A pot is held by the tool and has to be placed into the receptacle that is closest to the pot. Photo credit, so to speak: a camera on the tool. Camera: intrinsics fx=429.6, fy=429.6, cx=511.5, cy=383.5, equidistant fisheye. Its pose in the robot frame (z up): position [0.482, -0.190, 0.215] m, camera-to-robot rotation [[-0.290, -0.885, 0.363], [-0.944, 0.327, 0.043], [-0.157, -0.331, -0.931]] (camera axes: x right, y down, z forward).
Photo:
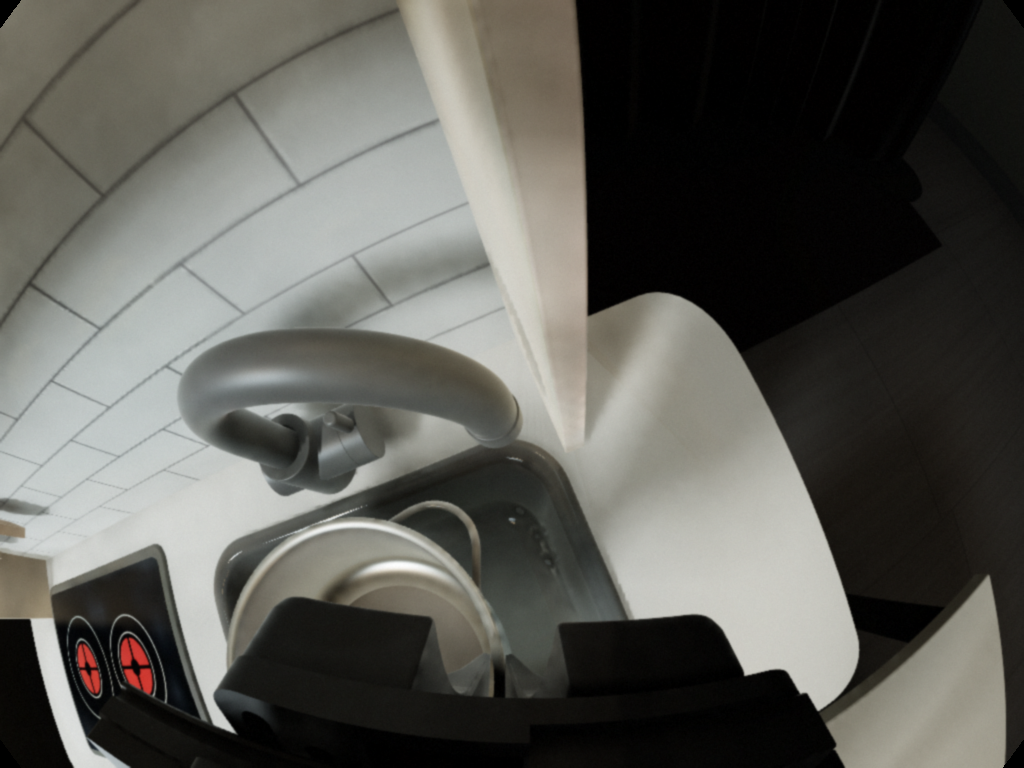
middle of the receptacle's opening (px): x=388, y=658
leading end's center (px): x=398, y=669
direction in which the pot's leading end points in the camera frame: [0.18, 0.58, 0.79]
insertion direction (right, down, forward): [0.16, 0.33, 0.93]
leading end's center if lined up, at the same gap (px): x=370, y=668
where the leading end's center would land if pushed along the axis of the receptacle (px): x=415, y=658
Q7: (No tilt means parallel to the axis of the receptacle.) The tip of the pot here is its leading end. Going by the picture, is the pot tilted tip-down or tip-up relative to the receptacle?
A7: tip-down
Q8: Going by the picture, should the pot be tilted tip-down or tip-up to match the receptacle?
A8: tip-up
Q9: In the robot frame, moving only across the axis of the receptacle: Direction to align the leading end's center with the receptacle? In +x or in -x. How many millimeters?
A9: 2.0 mm +x
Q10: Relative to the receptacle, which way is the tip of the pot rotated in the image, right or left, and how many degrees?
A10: Right, 2 degrees
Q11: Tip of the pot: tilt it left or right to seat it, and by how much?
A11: Left by 2°
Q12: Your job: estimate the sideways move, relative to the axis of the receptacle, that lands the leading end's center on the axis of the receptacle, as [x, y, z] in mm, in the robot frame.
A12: [2.0, 15.0, 0.0]
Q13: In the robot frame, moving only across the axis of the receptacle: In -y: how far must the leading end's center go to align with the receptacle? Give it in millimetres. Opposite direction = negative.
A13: -15.0
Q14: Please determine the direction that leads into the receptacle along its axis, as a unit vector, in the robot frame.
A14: [0.00, 0.00, -1.00]
